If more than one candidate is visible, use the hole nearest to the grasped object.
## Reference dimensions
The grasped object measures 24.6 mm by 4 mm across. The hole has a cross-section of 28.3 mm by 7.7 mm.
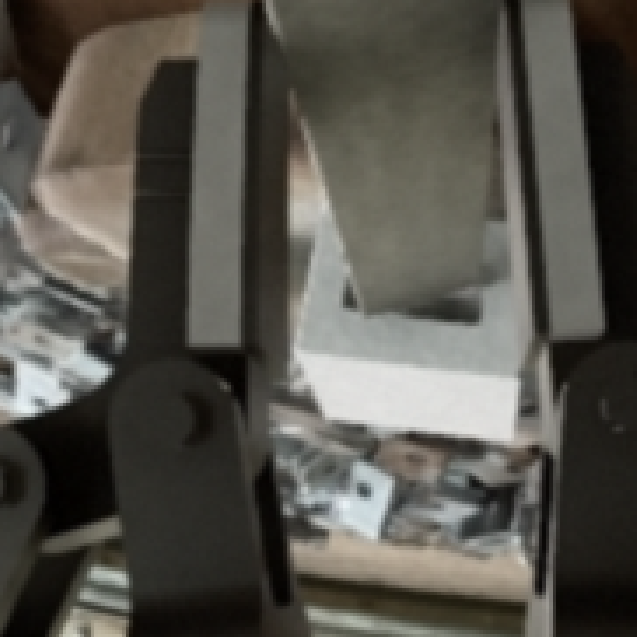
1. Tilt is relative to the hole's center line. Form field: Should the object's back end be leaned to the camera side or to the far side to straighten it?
The back end should be leaned 7° to the far side.
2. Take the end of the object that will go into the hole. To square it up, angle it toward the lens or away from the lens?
Toward the lens
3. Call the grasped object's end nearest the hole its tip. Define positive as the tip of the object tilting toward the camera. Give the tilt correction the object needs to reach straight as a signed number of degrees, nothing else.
7
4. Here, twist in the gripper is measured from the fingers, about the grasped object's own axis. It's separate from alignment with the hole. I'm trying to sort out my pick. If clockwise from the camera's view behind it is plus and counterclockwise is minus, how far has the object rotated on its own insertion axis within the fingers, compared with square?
-14°
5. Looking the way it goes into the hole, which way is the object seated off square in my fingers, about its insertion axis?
Counterclockwise
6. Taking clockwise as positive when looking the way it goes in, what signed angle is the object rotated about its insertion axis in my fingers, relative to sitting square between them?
-14°
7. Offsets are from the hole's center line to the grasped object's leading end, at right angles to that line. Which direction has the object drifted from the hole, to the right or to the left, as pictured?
It has drifted to the right.
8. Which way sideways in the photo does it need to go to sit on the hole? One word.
left
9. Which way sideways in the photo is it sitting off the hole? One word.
right
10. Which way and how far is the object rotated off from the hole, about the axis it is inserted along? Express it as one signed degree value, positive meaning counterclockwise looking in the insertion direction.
+24°
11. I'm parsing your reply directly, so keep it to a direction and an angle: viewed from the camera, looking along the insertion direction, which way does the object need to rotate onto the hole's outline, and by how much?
clockwise 24°
